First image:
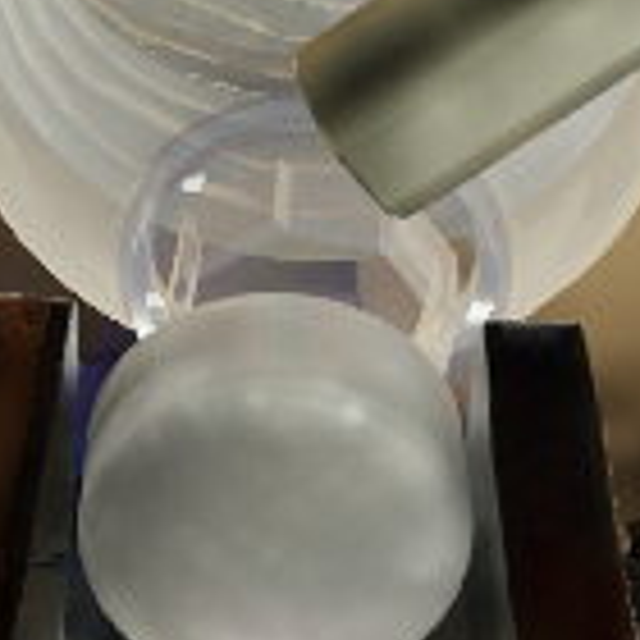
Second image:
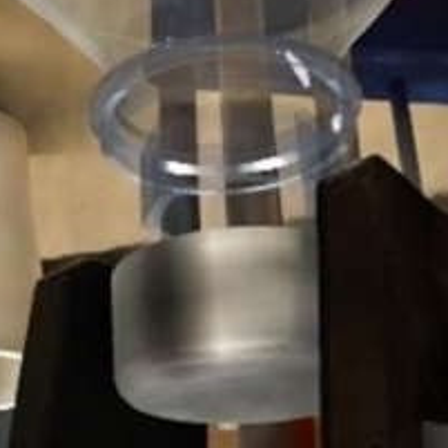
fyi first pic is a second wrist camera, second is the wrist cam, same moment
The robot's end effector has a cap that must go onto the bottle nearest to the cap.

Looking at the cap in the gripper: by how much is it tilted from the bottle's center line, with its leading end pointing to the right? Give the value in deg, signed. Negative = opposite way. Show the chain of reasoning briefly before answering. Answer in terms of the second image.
Leading end at (244, 277)
10 mm back along its center line: (250, 378)
If it were straight, that would be at (251, 377)
The difference has a component of 1.4 px to the left
At about 10.47 px/mm, that's 1.4 / 10.47 = 0.1 mm
Its back end leans asin(0.1 / 10) = 1° that way, so its leading end points to the right
=> 1

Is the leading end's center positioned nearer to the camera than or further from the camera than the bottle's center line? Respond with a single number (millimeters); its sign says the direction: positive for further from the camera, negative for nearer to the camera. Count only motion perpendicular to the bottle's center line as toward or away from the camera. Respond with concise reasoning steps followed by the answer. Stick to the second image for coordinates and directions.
The second image: leading end at (244, 277), bottle at (245, 217)
The first image: leading end at (275, 451), bottle at (307, 342)
Let g be the gap along the axis, d the offset away from the second image's camera, and s the offset to the right in the second image
s ≈ -0.5 mm
In the second image it looks 5.9 mm out along the axis: 0.92 g + 0.39 d = 5.9
In the first image it looks 7.7 mm out along the axis: 0.59 g - 0.66 d - 0.47 s = 7.7
Solving: g = 8.1 mm, d = -4.0 mm
=> -4.0

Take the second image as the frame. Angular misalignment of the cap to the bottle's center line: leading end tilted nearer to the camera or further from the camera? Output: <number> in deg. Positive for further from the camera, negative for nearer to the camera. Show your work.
Leading end at (244, 277)
10 mm back along its center line: (250, 378)
If it were straight, that would be at (251, 377)
The difference has a component of 0.4 px further from the camera
At about 2.98 px/mm, that's 0.4 / 2.98 = 0.1 mm
Its back end leans asin(0.1 / 10) = 1° that way, so its leading end points nearer to the camera
=> -1

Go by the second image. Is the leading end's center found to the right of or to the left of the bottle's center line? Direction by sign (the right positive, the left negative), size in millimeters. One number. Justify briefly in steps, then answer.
Leading end at (244, 277), bottle at (245, 217)
Gap along the axis ≈ 8.1 mm
Pushed straight on, it lands at (238, 202)
Its miss has a component of 5.2 px to the left
Scale that way ≈ 9.57 px/mm
Offset = 5.2 / 9.57 = 0.5 mm
=> -0.5

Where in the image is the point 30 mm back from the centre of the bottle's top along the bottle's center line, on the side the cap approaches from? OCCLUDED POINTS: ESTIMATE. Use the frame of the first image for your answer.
(295, 632)

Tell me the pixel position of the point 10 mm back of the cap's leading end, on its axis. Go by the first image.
(273, 546)

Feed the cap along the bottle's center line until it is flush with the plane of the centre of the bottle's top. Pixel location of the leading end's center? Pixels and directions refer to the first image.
(279, 381)
